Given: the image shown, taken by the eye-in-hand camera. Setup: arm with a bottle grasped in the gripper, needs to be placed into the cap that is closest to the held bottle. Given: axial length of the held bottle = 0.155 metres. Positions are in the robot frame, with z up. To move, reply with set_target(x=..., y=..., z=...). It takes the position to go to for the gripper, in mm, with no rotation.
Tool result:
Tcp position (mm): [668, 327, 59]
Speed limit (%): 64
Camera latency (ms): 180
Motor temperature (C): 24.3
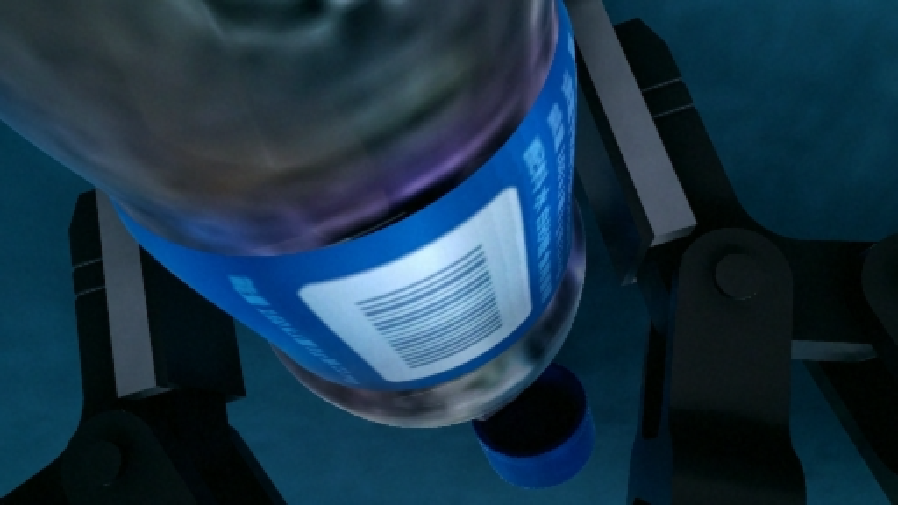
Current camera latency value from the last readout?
180 ms
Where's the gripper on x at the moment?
668
